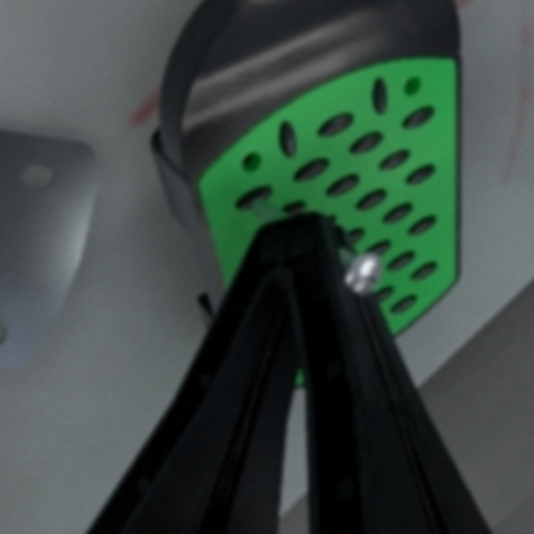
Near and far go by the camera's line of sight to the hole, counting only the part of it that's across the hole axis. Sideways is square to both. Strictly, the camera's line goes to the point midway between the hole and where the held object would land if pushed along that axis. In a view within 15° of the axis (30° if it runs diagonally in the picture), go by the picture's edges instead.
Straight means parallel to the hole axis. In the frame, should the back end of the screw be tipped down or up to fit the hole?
down
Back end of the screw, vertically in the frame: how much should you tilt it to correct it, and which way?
7°, down
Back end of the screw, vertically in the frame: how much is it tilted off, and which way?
7°, up
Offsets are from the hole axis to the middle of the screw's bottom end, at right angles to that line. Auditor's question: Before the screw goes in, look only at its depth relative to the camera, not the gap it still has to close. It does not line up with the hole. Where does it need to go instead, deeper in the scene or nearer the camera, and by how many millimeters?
Nearer the camera, 5.2 mm
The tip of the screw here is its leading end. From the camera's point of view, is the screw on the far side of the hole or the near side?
The far side
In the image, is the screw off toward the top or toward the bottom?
Bottom
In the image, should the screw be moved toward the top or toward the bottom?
Top
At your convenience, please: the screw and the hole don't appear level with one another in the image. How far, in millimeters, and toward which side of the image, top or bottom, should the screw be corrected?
Toward the top, 5.4 mm
